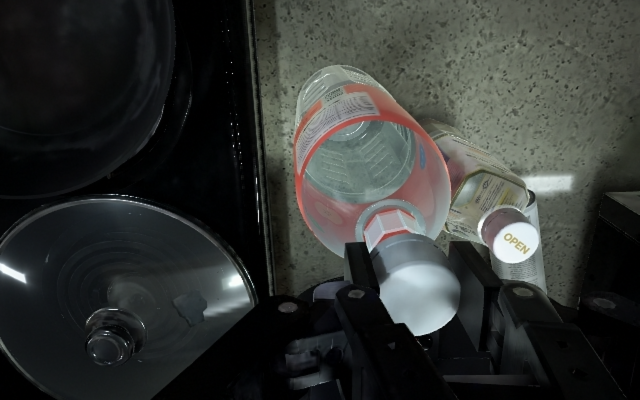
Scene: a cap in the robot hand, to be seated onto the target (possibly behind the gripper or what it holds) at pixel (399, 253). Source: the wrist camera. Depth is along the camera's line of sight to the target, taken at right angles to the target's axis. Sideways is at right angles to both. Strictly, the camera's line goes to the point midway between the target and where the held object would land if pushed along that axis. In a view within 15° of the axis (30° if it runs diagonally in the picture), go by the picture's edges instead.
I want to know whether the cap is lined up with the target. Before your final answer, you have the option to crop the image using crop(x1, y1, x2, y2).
crop(310, 150, 480, 320)
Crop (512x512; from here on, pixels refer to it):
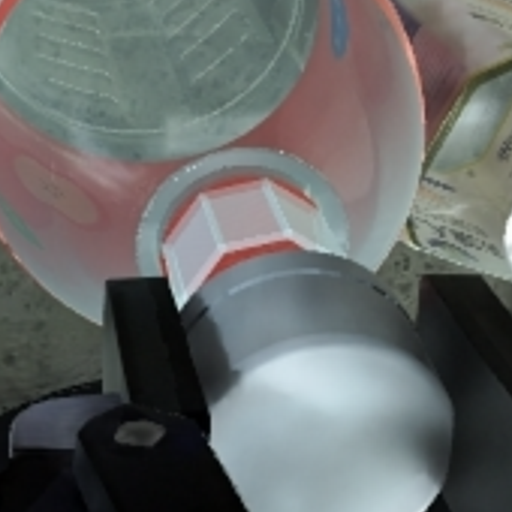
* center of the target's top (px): (268, 312)
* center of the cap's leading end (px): (286, 359)
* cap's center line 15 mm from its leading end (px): (313, 430)
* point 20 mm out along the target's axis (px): (299, 390)
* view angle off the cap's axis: 34 degrees
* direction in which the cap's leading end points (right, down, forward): [-0.04, -0.40, 0.92]
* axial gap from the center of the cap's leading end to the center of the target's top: 21 mm
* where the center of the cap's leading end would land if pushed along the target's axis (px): (254, 278)
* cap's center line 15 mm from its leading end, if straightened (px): (313, 428)
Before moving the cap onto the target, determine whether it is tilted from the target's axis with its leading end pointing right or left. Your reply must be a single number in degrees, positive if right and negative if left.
0
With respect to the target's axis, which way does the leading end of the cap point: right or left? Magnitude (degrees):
0 degrees
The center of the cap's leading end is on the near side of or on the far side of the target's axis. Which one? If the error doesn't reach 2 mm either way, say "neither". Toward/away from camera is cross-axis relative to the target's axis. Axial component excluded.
near side
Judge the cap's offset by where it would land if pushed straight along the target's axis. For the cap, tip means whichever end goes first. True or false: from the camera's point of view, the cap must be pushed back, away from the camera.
True
